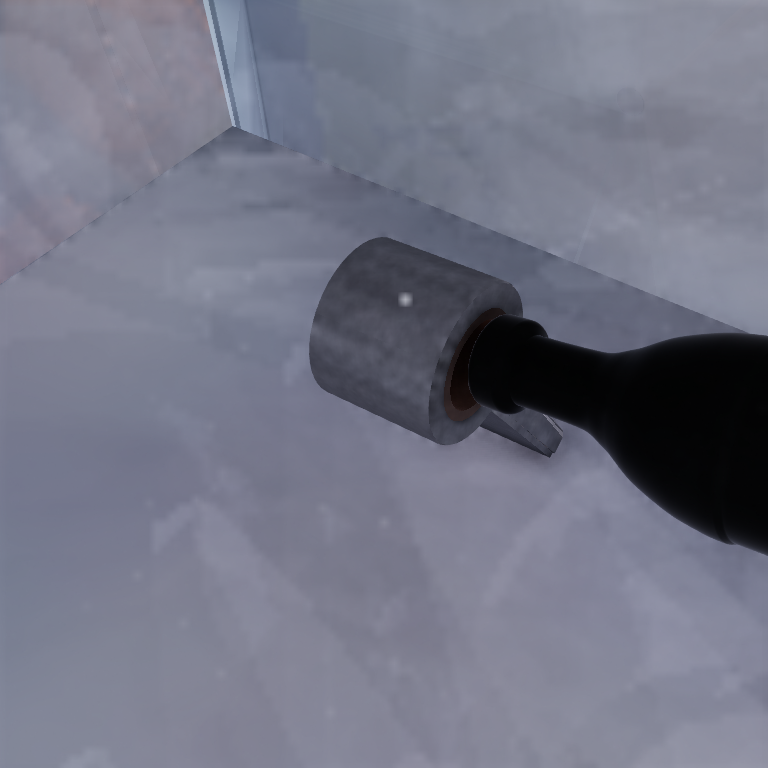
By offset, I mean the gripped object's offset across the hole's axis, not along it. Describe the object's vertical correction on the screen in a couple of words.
Move it down
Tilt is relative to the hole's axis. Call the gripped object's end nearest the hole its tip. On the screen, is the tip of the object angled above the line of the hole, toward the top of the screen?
No
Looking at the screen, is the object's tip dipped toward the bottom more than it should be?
Yes
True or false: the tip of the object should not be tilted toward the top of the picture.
False
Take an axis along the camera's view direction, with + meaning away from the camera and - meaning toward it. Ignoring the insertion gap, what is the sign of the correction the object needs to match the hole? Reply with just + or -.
+
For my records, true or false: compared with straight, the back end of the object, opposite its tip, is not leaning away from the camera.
True
